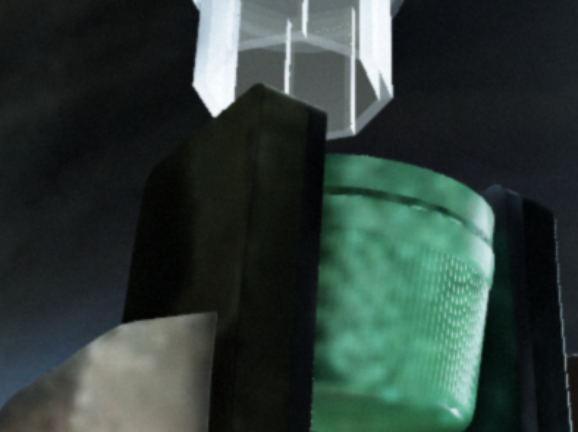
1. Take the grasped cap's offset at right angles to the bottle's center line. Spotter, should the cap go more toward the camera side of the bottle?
Yes
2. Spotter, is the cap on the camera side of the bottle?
No
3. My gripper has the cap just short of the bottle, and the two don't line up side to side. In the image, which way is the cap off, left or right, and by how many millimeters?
Right, 8.2 mm
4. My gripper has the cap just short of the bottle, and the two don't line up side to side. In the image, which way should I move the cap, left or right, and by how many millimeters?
Left, 8.2 mm
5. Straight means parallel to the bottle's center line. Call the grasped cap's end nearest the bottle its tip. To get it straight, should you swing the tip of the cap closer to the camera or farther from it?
farther
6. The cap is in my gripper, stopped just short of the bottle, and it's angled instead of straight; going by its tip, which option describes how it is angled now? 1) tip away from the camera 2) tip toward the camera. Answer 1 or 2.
2
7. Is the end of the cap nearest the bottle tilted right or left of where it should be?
right
